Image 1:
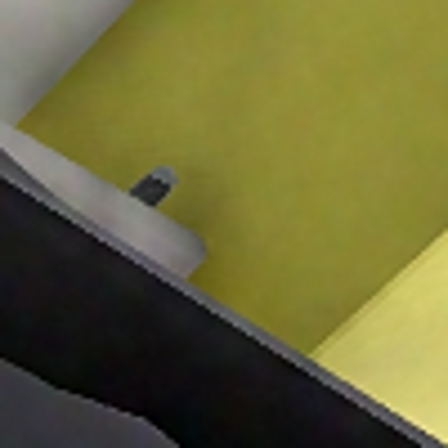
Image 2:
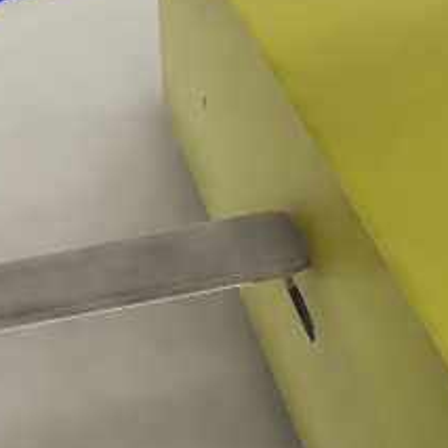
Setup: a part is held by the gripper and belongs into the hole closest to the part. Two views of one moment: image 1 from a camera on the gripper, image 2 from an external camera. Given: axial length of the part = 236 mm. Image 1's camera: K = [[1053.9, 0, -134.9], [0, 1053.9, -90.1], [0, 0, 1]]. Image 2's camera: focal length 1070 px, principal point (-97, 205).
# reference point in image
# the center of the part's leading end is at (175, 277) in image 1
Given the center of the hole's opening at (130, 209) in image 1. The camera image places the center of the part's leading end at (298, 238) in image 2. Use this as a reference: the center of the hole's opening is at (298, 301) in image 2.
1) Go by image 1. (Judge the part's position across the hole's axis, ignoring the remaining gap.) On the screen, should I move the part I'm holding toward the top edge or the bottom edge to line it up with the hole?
top
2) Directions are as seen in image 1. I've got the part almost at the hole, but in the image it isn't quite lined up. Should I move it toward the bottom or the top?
top
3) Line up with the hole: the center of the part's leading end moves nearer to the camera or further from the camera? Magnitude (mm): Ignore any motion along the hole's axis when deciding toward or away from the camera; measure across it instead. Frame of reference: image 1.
Further, 9.2 mm
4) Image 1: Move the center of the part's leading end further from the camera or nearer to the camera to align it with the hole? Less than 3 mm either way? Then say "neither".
Further
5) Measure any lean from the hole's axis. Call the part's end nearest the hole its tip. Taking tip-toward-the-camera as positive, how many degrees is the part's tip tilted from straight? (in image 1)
4 degrees
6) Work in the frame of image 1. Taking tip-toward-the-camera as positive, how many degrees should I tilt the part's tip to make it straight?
-4 degrees
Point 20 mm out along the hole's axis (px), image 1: (26, 155)
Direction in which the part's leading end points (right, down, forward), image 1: [0.73, 0.49, 0.49]
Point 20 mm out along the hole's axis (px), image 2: (135, 323)
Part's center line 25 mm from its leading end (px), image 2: (89, 279)
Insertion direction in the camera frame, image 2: [0.98, -0.15, -0.10]
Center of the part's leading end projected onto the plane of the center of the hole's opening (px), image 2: (301, 237)
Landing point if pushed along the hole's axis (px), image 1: (176, 278)
